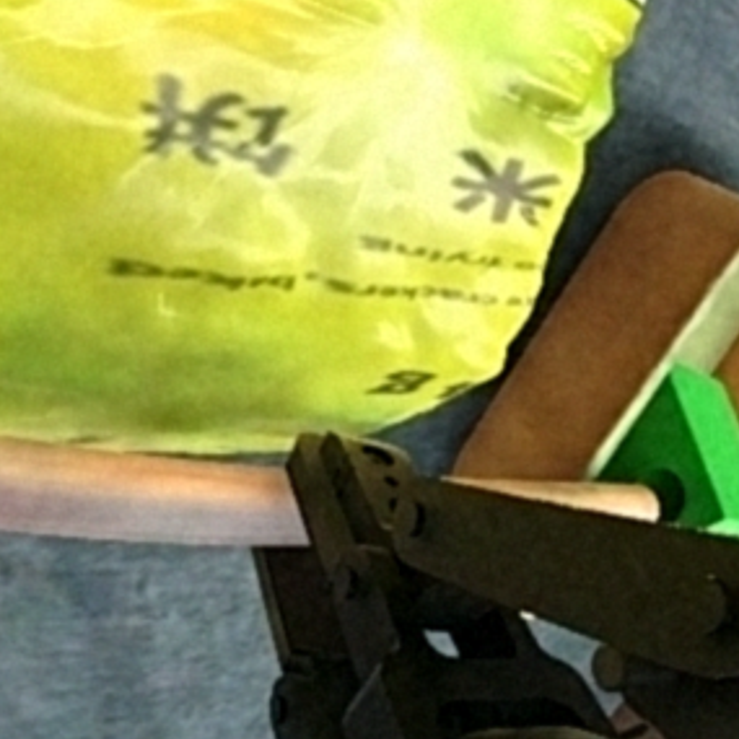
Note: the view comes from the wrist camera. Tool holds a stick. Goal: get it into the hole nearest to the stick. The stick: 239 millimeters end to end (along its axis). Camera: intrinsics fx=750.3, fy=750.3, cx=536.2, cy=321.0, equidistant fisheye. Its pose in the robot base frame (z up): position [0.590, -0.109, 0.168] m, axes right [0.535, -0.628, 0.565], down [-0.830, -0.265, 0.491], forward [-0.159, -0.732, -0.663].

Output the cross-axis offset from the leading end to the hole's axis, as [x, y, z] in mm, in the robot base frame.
[3.8, 0.0, -1.0]
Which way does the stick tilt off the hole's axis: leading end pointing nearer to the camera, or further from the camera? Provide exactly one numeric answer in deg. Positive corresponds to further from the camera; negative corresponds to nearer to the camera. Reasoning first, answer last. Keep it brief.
Leading end at (643, 508)
50 mm back along its center line: (544, 510)
If it were straight, that would be at (547, 495)
The difference has a component of 1.0 px further from the camera
At about 2.9 px/mm, that's 1.0 / 2.9 = 0.3 mm
Its back end leans asin(0.3 / 50) = 0° that way
Answer: 0
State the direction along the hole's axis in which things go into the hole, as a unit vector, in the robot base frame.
[0.00, -1.00, 0.00]
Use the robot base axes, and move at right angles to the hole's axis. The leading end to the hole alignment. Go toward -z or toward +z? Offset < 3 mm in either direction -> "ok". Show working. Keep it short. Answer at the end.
Move toward the bottom of the picture ≈ -3.7 mm, along [-0.85, 0.00, 0.53]
Move further from the camera ≈ -1.1 mm, along [-0.53, 0.00, -0.85]
z: -3.7 × 0.53 + -1.1 × -0.85 = -1.0 mm
Answer: ok
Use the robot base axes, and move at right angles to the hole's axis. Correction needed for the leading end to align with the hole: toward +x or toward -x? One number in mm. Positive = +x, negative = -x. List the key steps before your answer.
Move toward the bottom of the picture ≈ -3.7 mm, along [-0.85, 0.00, 0.53]
Move further from the camera ≈ -1.1 mm, along [-0.53, 0.00, -0.85]
x: -3.7 × -0.85 + -1.1 × -0.53 = 3.7 mm
Answer: +3.7
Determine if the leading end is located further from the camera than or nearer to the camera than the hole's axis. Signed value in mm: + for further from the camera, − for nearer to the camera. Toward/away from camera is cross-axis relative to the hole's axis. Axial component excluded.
+1.1
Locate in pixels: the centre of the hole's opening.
(657, 498)
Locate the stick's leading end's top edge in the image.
(645, 488)
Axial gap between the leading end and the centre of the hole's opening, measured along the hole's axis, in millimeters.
5.9 mm
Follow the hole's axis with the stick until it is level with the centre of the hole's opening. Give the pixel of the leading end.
(652, 509)
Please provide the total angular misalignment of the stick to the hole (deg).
5 deg
